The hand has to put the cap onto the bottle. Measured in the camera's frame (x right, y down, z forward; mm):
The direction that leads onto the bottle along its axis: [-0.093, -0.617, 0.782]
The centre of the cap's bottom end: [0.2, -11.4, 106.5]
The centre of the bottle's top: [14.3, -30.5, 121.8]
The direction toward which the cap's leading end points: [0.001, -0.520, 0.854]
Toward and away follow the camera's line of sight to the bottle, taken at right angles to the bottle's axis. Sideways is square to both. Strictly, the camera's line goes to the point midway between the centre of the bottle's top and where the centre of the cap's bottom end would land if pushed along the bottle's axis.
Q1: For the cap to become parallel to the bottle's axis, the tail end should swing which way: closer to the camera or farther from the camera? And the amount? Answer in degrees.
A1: Farther, 8.2 deg
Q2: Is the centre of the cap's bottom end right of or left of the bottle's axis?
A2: Left
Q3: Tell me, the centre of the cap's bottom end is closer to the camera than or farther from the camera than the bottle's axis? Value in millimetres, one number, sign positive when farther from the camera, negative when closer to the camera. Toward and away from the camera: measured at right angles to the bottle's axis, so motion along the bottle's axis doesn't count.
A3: 0
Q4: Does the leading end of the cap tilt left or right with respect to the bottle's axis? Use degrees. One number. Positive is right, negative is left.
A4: +3.1
